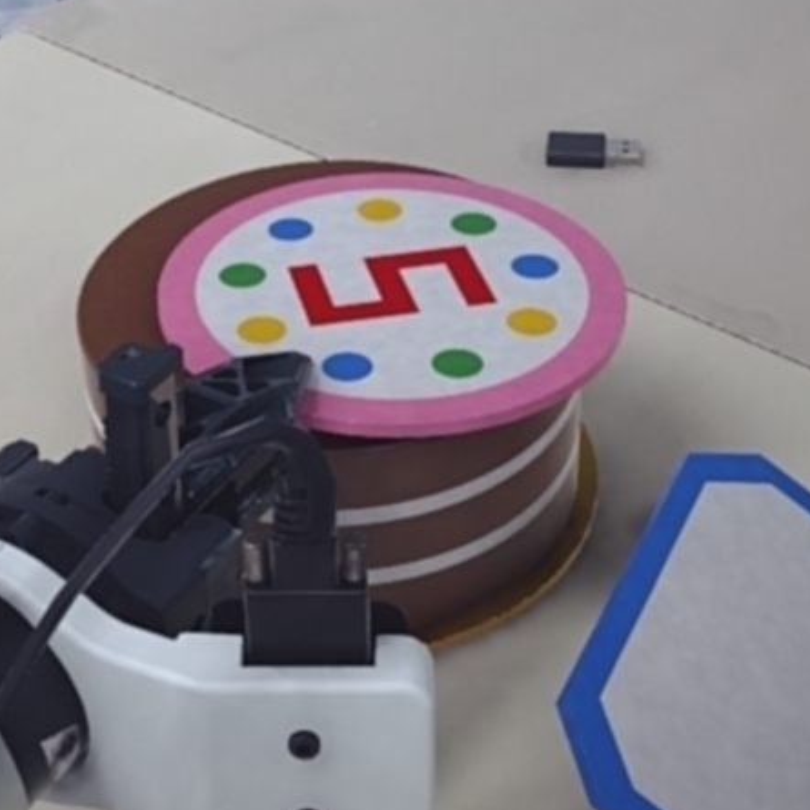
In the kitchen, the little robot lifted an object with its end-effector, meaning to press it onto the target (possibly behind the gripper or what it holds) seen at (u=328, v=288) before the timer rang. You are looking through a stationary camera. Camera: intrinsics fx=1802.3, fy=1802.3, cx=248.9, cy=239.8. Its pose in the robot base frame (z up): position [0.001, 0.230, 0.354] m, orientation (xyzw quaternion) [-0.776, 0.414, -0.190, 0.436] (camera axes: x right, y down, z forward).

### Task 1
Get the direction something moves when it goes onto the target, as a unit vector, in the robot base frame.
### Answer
[0.00, 0.00, -1.00]
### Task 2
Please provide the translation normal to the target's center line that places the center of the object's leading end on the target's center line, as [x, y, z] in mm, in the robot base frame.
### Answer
[2.4, 22.0, 0.0]
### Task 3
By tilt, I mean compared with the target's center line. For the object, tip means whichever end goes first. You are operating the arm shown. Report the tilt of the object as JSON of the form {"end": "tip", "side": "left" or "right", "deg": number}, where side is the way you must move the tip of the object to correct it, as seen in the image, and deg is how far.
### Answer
{"end": "tip", "side": "right", "deg": 2}
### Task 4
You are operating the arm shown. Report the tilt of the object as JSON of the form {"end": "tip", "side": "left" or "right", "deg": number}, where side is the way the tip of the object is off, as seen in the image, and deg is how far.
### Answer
{"end": "tip", "side": "left", "deg": 2}
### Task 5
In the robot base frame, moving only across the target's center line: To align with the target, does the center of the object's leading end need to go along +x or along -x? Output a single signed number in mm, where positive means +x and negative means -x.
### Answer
2
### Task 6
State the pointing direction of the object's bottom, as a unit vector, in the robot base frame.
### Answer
[-0.06, 0.00, -1.00]
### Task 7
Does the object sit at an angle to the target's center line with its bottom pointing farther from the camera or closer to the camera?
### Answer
Closer
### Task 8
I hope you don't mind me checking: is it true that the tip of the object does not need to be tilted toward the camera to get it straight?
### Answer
Yes
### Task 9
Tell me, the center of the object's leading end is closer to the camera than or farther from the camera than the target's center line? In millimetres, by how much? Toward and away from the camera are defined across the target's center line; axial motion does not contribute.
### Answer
14 mm closer
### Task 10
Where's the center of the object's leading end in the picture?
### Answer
(390, 297)
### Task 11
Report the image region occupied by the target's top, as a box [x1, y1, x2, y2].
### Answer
[75, 158, 584, 452]
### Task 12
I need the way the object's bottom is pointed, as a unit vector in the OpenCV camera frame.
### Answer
[0.03, 0.86, 0.51]
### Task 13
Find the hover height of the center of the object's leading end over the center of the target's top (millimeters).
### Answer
6
